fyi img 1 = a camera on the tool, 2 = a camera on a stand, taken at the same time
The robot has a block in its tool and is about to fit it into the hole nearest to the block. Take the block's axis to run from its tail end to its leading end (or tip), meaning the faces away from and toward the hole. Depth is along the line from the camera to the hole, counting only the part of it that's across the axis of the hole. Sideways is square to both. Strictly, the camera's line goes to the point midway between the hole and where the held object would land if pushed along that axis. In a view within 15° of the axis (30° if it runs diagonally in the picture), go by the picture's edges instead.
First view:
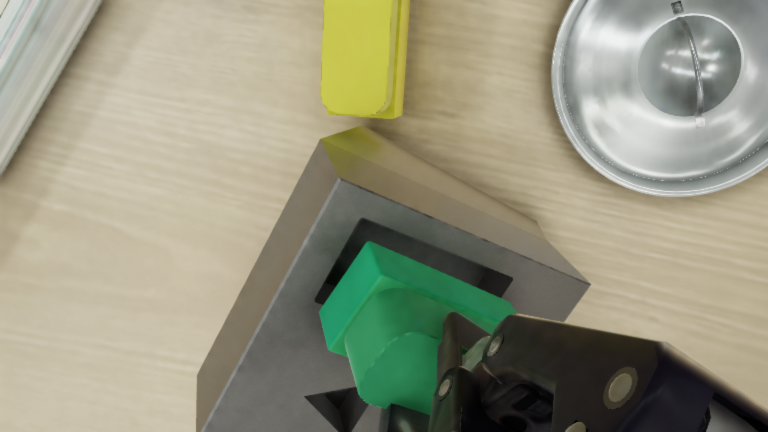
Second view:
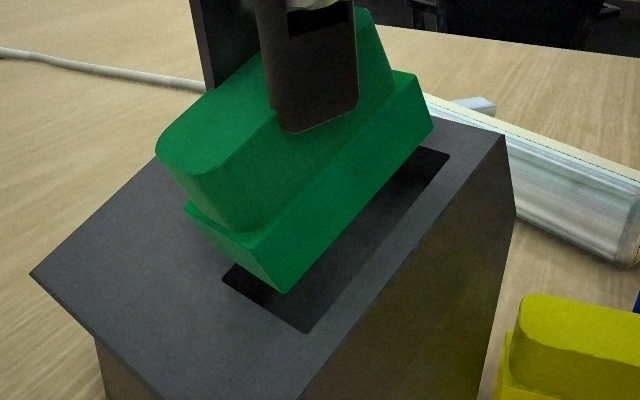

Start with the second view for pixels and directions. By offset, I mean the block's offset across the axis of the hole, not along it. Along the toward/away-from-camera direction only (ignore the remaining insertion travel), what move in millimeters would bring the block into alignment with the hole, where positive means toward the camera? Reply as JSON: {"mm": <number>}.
{"mm": 3}
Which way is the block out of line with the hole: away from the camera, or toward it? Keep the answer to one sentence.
It is out of line away from the camera.
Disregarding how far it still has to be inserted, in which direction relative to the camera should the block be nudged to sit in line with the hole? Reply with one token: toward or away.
toward
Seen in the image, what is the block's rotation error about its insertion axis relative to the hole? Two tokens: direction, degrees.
clockwise 3
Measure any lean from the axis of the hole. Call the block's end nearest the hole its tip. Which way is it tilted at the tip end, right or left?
right
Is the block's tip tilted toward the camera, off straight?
Yes.
